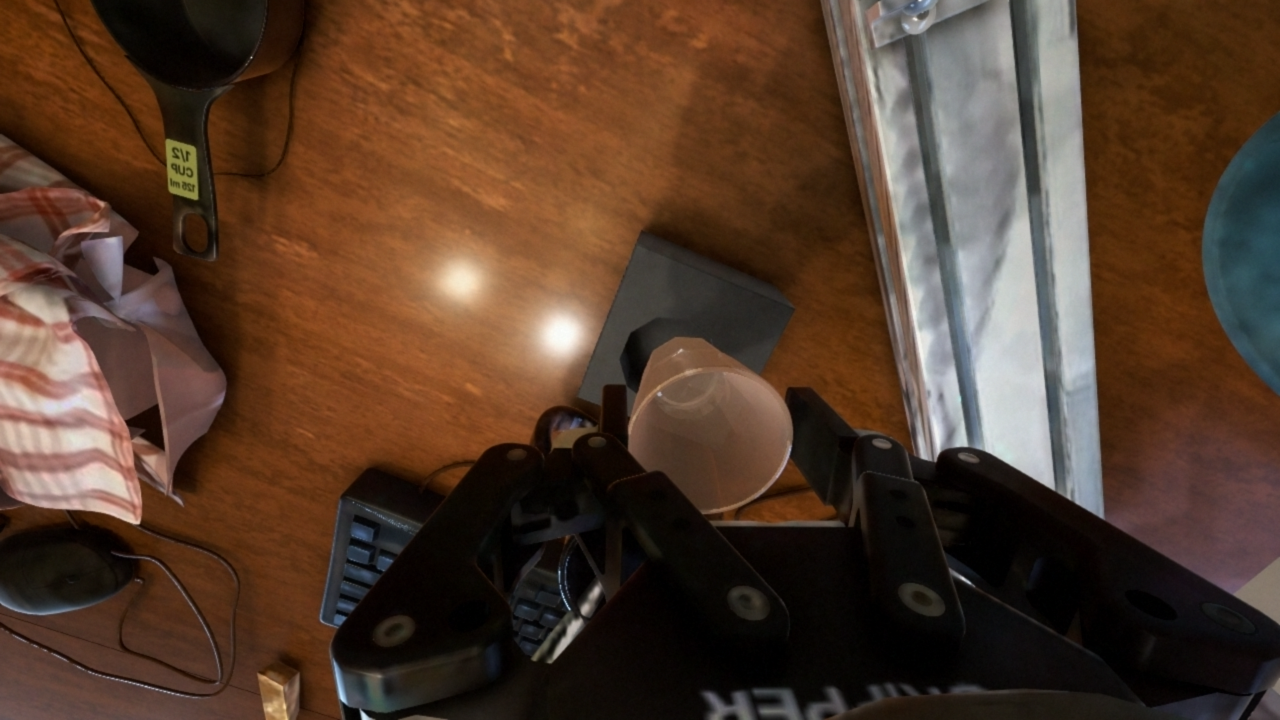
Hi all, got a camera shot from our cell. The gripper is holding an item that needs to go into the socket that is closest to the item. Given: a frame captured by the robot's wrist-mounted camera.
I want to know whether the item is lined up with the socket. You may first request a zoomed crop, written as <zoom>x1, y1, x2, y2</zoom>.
<zoom>550, 200, 820, 470</zoom>
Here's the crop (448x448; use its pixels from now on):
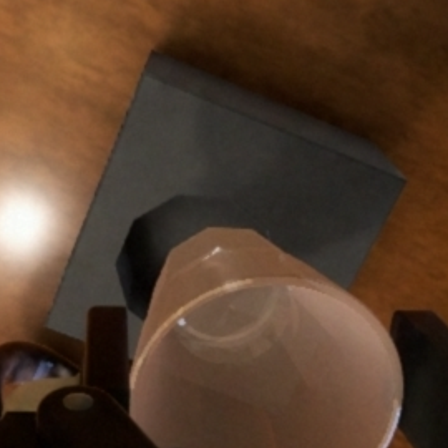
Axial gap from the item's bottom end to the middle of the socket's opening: 28.7 mm
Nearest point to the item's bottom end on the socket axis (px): x=197, y=311
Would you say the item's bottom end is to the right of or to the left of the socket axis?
Right
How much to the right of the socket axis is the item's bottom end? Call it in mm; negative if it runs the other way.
+6.9
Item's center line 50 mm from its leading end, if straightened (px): x=233, y=386
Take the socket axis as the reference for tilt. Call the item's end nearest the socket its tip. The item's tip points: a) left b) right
a
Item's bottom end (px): x=223, y=289
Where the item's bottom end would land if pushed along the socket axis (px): x=219, y=250
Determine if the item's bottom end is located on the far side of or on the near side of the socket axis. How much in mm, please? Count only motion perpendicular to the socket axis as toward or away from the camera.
Near side, 5.8 mm
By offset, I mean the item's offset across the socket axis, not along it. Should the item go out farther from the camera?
Yes
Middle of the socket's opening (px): x=196, y=270
